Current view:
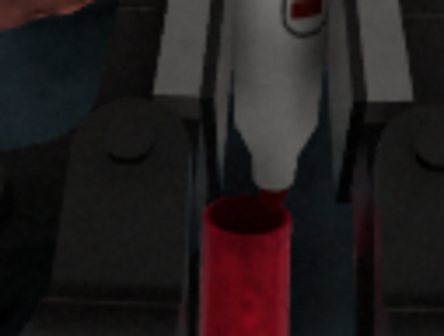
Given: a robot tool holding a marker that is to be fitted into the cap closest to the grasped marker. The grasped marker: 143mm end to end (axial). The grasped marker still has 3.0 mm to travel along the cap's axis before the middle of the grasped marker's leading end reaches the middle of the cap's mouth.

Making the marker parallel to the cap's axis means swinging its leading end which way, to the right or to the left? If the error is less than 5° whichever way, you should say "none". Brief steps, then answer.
Leading end at (272, 209)
30 mm back along its center line: (278, 42)
If it were straight, that would be at (280, 34)
The difference has a component of 1.7 px to the left
At about 6.72 px/mm, that's 1.7 / 6.72 = 0.3 mm
Its tail end leans asin(0.3 / 30) = 1° that way, so its leading end points to the right
So: none
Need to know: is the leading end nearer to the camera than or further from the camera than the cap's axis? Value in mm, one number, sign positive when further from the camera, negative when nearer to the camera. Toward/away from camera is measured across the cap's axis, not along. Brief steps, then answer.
Leading end at (272, 209), cap at (246, 214)
Gap along the axis ≈ 3.0 mm
Pushed straight in, it lands at (271, 225)
Its miss has a component of 9.3 px nearer to the camera
Scale that way ≈ 2.93 px/mm
Offset = 9.3 / 2.93 = 3.2 mm
So: -3.2
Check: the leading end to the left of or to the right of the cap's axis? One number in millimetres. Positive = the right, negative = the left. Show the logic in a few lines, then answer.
Leading end at (272, 209), cap at (246, 214)
Gap along the axis ≈ 3.0 mm
Pushed straight in, it lands at (271, 225)
Its miss has a component of 24.9 px to the right
Scale that way ≈ 6.03 px/mm
Offset = 24.9 / 6.03 = 4.1 mm
So: +4.1
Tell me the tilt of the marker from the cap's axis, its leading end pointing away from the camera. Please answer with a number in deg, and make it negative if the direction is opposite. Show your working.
If it were straight, the marker would be seen about 61° from end-on
It's seen about 54° from end-on
Its tail end leans 61 - 54 = 7° nearer to the camera, so its leading end points further from the camera
So: +7
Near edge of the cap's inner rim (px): (245, 234)
